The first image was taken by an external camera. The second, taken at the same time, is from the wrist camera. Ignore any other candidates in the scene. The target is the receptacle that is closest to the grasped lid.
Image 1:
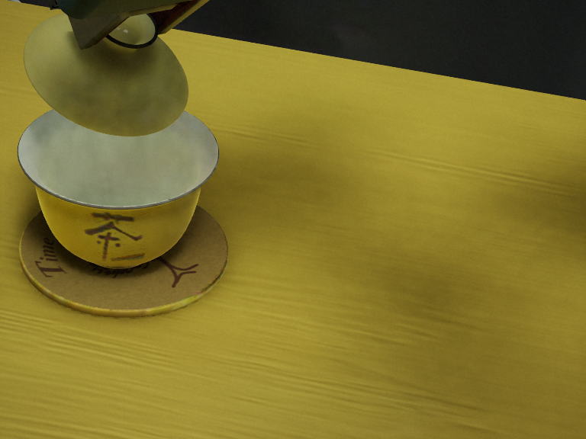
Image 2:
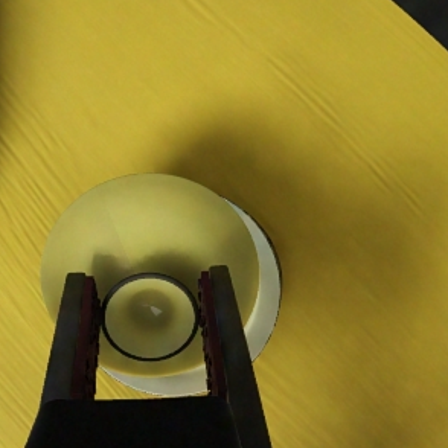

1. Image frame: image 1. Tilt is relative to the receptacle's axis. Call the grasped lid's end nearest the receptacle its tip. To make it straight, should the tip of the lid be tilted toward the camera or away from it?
The tip should be tilted 12° toward the camera.

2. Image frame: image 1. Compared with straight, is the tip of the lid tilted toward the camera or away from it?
The tip is tilted 12° away from the camera.

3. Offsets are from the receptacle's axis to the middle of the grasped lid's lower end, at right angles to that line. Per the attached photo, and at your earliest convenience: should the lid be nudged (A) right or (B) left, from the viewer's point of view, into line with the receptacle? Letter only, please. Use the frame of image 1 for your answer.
A

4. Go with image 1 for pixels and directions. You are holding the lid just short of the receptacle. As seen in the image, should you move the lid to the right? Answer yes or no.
Yes

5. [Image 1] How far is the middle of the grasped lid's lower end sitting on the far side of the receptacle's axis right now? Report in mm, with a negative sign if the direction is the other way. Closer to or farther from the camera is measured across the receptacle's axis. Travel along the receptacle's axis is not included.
3

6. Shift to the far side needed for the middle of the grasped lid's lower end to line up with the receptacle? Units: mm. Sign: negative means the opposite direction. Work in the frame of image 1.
-3
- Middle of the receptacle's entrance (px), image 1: [118, 149]
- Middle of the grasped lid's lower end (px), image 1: [106, 74]
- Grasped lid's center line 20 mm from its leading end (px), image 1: [119, 41]
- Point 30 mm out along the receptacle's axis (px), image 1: [119, 92]
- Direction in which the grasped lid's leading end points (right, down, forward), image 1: [-0.36, 0.63, 0.69]
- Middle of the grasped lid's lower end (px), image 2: [149, 281]
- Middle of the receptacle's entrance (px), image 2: [171, 292]
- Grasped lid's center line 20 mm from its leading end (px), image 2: [149, 304]
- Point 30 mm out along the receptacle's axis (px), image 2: [162, 296]
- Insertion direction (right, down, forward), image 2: [0.14, 0.25, 0.96]
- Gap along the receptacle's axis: 38 mm
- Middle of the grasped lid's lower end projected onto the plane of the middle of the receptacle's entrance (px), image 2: [163, 278]
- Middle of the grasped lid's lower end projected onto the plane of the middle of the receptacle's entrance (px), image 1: [106, 145]

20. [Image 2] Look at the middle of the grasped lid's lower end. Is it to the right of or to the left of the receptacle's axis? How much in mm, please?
Left, 3 mm

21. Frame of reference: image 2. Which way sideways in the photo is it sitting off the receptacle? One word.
left
